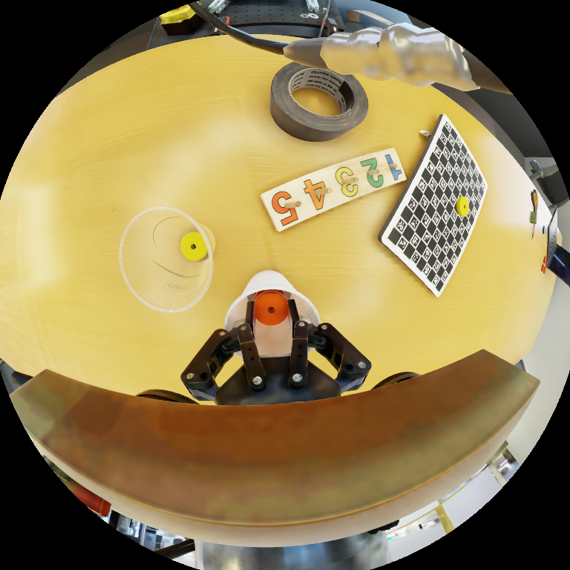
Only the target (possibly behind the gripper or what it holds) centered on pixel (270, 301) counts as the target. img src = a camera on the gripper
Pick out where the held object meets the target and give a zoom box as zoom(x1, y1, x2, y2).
zoom(220, 240, 320, 340)
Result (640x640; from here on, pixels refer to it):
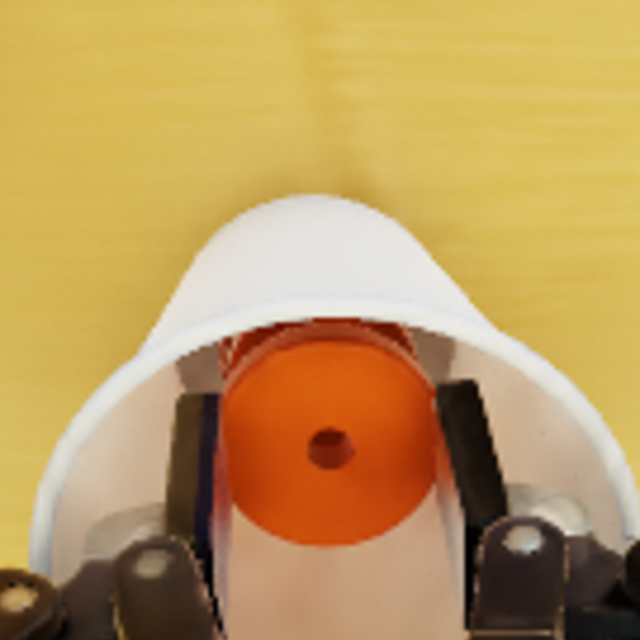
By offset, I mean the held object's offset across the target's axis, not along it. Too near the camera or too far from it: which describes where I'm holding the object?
Too near the camera.
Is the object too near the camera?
Yes
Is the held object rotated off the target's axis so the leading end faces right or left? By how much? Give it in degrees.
Left, 1°
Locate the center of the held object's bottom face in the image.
(326, 426)
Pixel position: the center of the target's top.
(324, 391)
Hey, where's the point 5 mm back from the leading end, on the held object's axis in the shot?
(328, 439)
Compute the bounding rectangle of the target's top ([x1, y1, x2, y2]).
[229, 299, 421, 478]
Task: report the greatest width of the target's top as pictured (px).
195 px
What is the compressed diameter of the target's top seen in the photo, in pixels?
179 px
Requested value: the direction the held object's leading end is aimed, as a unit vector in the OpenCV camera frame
[-0.13, -0.31, 0.94]
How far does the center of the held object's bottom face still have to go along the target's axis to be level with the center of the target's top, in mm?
31.0 mm
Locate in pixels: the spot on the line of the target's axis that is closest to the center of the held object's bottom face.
(332, 462)
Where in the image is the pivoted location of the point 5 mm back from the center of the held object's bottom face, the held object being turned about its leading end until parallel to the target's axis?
(328, 439)
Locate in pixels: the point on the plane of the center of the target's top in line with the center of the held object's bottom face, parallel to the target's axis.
(319, 358)
